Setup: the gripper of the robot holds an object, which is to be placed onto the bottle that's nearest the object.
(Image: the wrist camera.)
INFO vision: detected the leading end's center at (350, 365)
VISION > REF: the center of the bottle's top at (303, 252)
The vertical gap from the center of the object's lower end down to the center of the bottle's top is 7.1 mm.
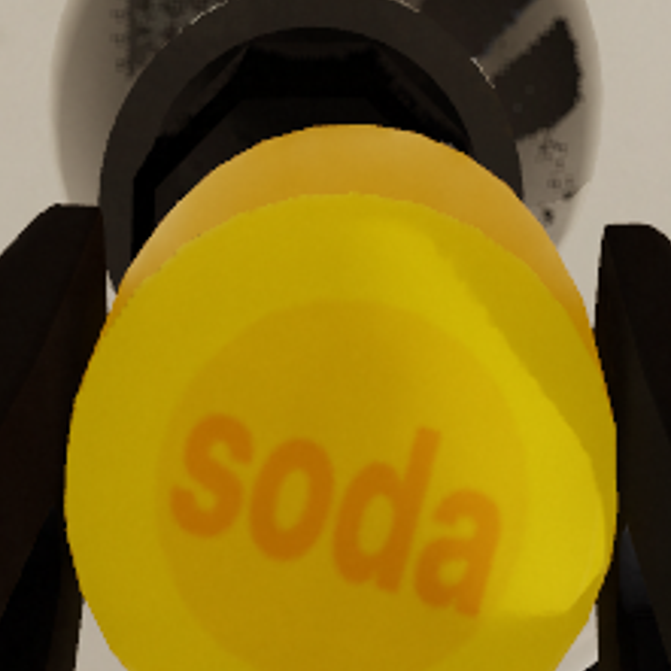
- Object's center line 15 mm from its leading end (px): (343, 460)
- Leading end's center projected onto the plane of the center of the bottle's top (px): (351, 330)
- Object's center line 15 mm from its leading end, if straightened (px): (347, 455)
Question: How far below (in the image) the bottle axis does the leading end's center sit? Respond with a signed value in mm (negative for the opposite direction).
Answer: 4.7
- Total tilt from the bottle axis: 1°
